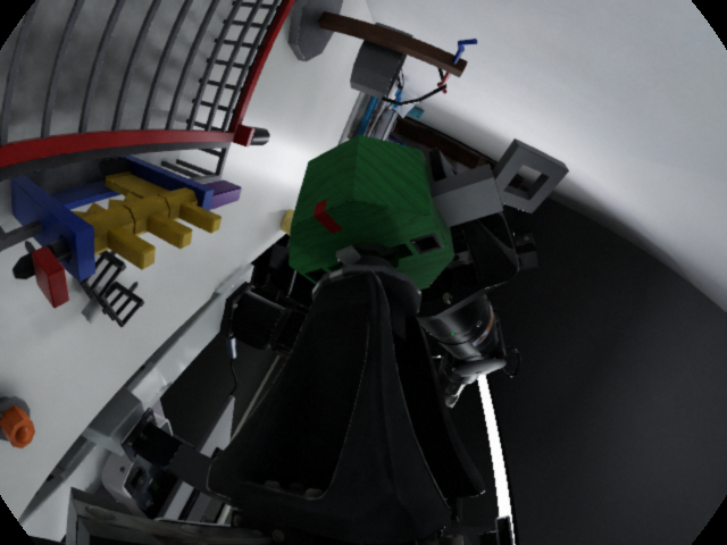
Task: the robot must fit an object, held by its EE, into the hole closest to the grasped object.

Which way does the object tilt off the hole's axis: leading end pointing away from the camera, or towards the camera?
away
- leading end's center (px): (367, 272)
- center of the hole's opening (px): (368, 261)
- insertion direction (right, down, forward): [0.05, -0.85, 0.52]
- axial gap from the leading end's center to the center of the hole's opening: 5.3 mm
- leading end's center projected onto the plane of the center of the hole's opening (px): (368, 261)
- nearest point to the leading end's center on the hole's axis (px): (368, 272)
